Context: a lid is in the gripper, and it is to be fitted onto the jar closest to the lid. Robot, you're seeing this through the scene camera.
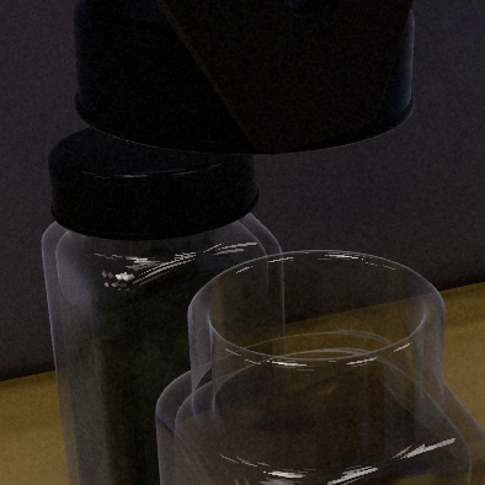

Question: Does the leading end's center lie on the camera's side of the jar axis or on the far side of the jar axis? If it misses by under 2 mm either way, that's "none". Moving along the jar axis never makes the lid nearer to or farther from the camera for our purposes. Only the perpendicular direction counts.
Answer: camera's side
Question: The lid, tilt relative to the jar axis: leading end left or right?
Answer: left
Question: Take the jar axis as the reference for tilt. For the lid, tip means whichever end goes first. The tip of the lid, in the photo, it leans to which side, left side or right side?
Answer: left
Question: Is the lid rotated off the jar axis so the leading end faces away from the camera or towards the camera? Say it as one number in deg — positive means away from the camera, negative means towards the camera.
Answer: 1
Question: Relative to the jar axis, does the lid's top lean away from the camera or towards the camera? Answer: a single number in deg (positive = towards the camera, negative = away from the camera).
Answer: 1
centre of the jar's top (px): x=317, y=299
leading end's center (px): x=248, y=101
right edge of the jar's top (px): x=445, y=295
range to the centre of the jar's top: 14.6 cm
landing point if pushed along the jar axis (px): x=255, y=315
